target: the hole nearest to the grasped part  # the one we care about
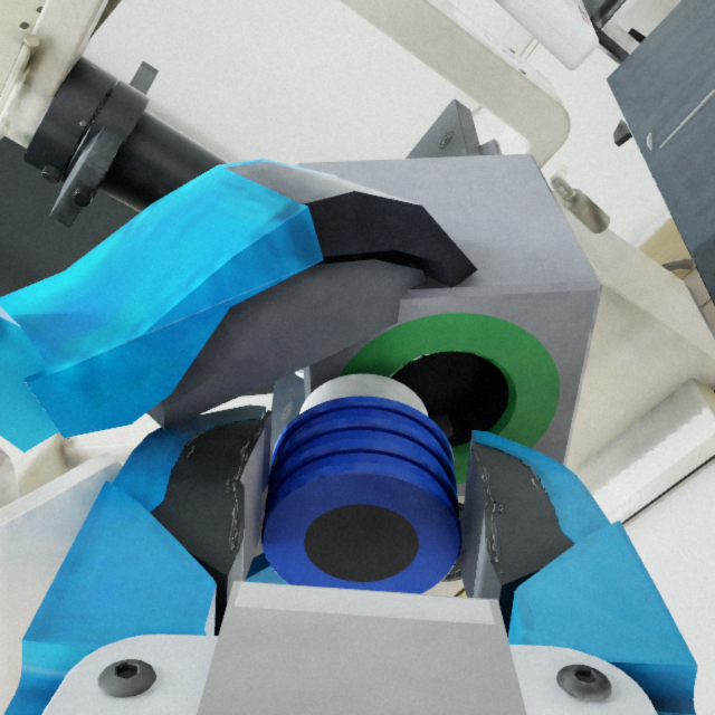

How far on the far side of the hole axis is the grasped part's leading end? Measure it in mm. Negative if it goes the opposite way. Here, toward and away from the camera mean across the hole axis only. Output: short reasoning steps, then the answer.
Leading end at [363, 423], hole at [444, 406]
Gap along the axis ≈ 4.6 mm
Pushed straight in, it lands at [361, 410]
Its miss has a component of 11.0 px nearer to the camera
Scale that way ≈ 2.94 px/mm
Offset = 11.0 / 2.94 = 3.7 mm
=> -3.7

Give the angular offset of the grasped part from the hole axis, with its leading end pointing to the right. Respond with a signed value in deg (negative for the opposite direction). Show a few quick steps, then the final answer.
Leading end at [363, 423]
30 mm back along its center line: [361, 513]
If it were straight, that would be at [376, 516]
The difference has a component of 13.1 px to the left
At about 4.58 px/mm, that's 13.1 / 4.58 = 2.9 mm
Its rear end leans asin(2.9 / 30) = 6° that way, so its leading end points to the right
=> +6

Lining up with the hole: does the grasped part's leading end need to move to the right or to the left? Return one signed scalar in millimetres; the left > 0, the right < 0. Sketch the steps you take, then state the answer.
Leading end at [363, 423], hole at [444, 406]
Gap along the axis ≈ 4.6 mm
Pushed straight in, it lands at [361, 410]
Its miss has a component of 81.7 px to the left
Scale that way ≈ 3.99 px/mm
Offset = 81.7 / 3.99 = 20.5 mm
=> -20.5

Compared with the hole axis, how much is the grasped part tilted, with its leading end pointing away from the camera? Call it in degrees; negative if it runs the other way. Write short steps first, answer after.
Leading end at [363, 423]
30 mm back along its center line: [361, 513]
If it were straight, that would be at [376, 516]
The difference has a component of 5.5 px nearer to the camera
At about 3.05 px/mm, that's 5.5 / 3.05 = 1.8 mm
Its rear end leans asin(1.8 / 30) = 3° that way, so its leading end points further from the camera
=> +3

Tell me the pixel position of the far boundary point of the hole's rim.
[451, 453]

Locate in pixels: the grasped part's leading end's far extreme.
[374, 470]

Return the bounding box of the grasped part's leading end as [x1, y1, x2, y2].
[298, 371, 428, 470]

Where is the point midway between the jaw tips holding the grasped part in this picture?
[365, 483]

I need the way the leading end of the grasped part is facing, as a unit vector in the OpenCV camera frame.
[0.02, -0.59, 0.81]
